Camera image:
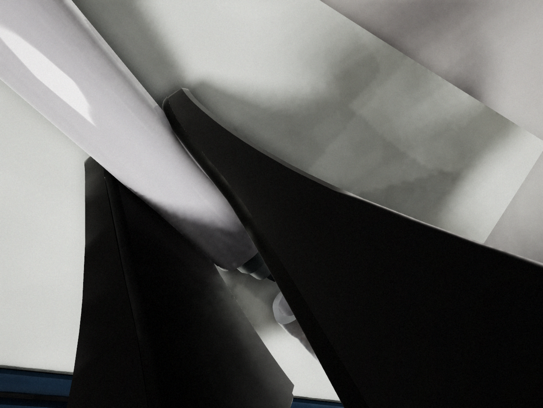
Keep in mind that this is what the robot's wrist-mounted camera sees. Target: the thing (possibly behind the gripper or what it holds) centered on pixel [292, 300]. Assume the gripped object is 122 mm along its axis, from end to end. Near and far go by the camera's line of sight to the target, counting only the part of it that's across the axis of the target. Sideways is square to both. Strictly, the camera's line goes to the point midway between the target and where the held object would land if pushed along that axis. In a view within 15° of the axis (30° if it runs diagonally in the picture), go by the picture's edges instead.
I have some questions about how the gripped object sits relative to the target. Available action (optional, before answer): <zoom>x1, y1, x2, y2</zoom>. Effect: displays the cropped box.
<zoom>200, 240, 320, 360</zoom>
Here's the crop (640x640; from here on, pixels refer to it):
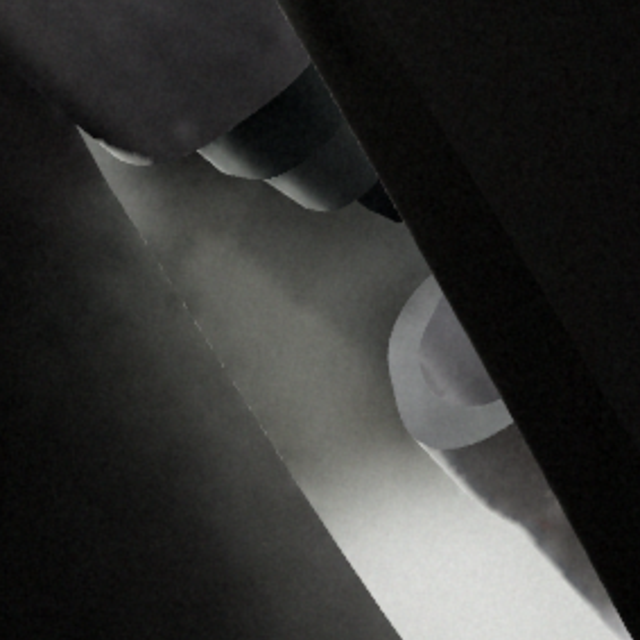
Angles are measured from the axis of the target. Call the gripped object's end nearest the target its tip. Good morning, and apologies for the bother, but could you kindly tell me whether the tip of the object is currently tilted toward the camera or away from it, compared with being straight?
Away
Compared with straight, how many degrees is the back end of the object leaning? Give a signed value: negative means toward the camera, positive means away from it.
-15°
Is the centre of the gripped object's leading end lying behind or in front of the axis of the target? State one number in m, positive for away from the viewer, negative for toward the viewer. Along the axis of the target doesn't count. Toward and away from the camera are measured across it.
0.0028
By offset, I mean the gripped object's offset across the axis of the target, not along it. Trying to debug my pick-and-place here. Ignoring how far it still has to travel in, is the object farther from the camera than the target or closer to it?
Farther
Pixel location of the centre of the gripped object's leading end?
(399, 218)
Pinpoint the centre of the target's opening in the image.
(493, 324)
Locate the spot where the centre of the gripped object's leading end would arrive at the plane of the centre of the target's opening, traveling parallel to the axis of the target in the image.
(472, 305)
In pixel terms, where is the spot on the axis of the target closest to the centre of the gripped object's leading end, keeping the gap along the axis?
(419, 235)
